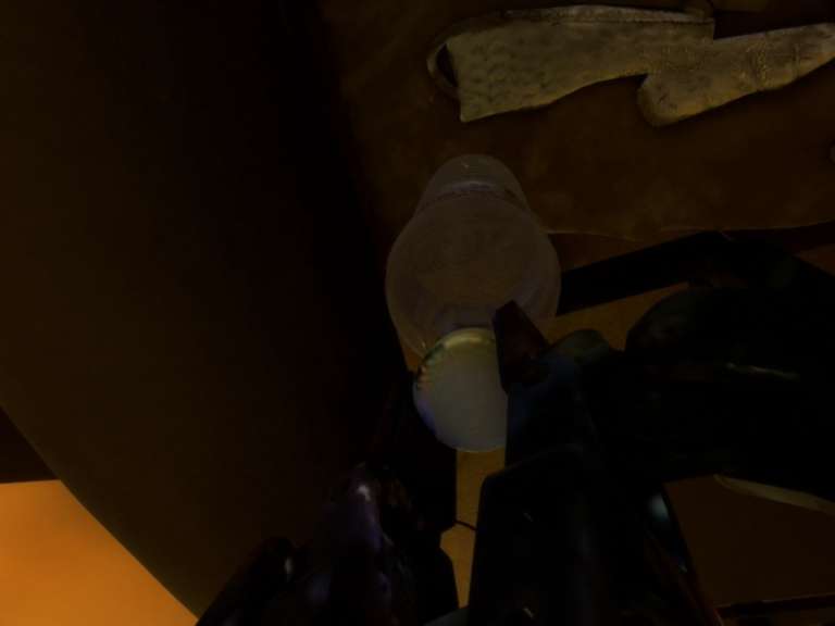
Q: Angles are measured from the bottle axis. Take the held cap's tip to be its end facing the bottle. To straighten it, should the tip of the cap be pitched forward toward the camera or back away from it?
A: The tip should be pitched forward toward the camera.
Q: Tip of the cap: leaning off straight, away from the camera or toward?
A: Away
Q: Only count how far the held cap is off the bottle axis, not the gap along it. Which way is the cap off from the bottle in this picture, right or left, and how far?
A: Right, 1.7 mm
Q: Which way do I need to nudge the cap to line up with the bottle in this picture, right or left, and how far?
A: Left, 1.7 mm
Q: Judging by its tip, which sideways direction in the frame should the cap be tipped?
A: Left
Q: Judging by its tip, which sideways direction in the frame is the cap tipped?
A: Right
